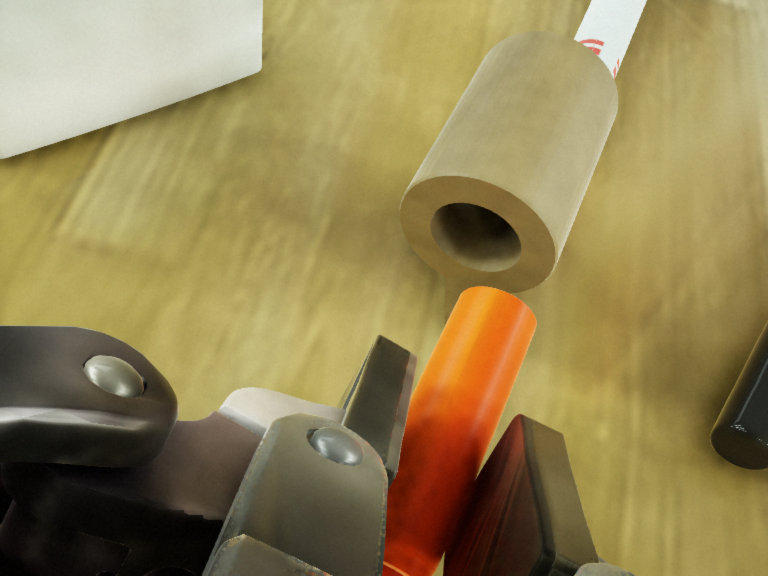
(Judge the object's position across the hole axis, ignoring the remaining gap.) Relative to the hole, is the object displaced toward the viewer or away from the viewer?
Away from the viewer
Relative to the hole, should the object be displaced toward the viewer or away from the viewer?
Toward the viewer
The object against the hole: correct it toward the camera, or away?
toward the camera
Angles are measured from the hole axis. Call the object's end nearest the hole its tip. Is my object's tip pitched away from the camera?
No.
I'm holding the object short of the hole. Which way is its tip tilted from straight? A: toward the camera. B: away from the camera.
A
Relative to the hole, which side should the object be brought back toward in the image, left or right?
Left
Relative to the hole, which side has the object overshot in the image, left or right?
Right
